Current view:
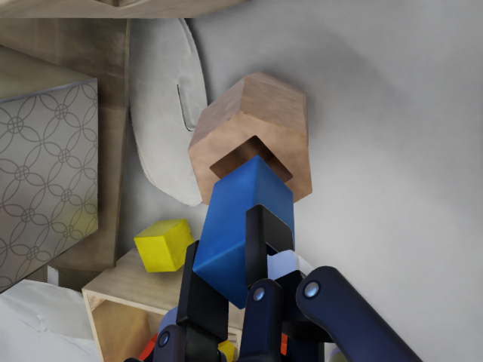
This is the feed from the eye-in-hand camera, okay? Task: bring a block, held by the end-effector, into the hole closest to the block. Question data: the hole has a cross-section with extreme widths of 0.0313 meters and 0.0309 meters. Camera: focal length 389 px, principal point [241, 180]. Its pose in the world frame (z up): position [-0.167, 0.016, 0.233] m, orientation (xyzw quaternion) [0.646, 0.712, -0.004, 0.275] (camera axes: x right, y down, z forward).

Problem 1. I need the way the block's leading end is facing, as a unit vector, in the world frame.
[-0.21, -0.31, -0.92]
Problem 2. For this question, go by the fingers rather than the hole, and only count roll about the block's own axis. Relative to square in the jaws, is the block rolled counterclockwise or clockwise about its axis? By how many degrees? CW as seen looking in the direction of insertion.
0°
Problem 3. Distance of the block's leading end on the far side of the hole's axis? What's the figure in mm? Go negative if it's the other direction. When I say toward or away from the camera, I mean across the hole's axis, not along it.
8.9
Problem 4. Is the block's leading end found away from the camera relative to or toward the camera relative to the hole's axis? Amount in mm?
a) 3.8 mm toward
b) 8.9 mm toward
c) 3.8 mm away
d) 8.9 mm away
d
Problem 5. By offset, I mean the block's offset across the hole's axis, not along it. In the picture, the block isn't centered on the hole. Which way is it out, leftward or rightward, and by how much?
Rightward, 1.9 mm
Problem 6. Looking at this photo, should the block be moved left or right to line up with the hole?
It should be moved left.
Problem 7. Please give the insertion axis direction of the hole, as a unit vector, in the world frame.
[-0.20, -0.33, -0.92]
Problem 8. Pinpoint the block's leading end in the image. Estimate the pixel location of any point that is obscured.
[253, 188]
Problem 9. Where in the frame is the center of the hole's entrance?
[251, 172]
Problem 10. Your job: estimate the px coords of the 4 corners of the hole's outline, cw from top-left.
[208, 167], [255, 133], [294, 177], [248, 206]
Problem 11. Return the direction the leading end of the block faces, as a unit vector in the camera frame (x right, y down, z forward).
[0.08, -0.57, 0.82]
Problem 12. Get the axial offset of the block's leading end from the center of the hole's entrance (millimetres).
1.2 mm
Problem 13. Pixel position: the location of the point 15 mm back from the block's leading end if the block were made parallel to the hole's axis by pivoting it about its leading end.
[252, 206]
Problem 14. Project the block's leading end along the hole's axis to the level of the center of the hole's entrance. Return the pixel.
[253, 186]
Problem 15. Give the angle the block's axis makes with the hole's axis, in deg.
1°
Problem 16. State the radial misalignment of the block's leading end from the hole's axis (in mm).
9.1 mm
